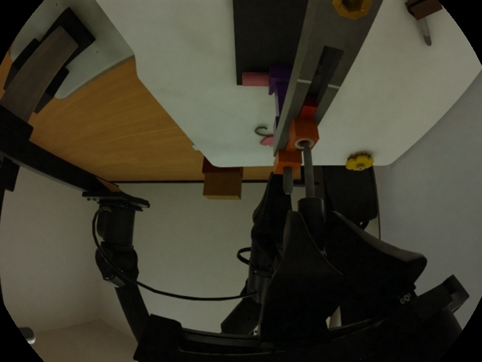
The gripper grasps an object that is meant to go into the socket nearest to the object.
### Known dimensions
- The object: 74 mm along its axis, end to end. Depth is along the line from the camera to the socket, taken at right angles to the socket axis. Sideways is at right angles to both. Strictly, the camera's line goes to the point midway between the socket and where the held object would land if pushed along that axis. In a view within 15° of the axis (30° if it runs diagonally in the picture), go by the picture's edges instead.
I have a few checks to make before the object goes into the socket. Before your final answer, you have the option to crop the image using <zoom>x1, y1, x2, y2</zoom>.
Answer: <zoom>260, 90, 360, 190</zoom>
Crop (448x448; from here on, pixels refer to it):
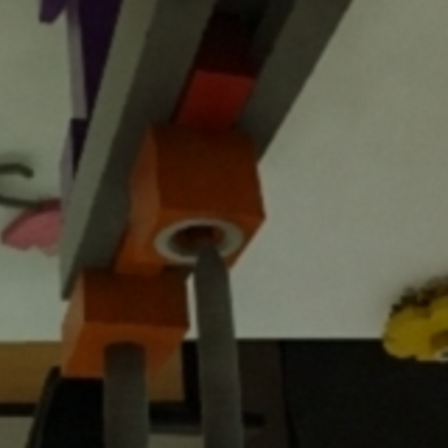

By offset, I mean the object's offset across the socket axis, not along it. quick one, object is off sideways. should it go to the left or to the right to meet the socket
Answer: to the left

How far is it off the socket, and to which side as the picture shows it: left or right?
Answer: 1.5 mm to the right

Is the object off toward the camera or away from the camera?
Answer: toward the camera

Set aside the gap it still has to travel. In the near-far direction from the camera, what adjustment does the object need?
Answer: Move it farther from the camera.

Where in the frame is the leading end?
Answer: [207, 244]

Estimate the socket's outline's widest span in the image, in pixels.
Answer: 60 px

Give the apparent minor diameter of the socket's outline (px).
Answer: 29 px

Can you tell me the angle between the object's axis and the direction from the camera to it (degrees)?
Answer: 62°

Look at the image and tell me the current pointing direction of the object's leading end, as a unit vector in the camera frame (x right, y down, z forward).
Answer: [0.05, -0.96, 0.29]

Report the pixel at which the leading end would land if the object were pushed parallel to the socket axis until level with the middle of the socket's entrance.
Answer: [206, 233]

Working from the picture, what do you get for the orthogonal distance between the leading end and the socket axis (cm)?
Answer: 0.29 cm
